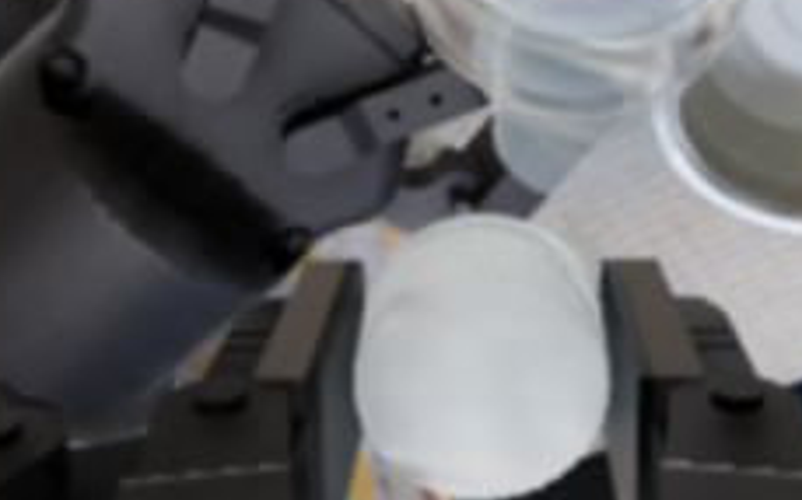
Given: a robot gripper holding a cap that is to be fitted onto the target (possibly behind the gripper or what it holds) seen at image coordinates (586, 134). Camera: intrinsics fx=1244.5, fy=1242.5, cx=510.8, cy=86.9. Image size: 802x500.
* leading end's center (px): (482, 325)
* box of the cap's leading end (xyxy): [363, 213, 602, 431]
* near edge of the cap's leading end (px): (480, 213)
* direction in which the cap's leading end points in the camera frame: [0.00, -0.29, 0.96]
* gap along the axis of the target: 21.1 mm
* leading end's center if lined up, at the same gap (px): (592, 251)
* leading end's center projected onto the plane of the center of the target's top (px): (487, 208)
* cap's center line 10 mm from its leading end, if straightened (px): (480, 390)
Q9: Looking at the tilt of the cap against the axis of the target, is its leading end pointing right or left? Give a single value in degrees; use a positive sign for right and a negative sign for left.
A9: -1
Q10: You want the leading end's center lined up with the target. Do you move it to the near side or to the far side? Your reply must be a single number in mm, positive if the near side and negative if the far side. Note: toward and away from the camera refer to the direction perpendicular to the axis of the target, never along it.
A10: 13.8
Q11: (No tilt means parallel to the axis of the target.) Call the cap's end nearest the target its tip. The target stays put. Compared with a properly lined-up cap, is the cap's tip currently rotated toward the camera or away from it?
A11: The tip is rotated 22° away from the camera.
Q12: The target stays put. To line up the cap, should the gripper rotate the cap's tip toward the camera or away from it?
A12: Rotate the tip 22° toward the camera.
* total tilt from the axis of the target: 22°
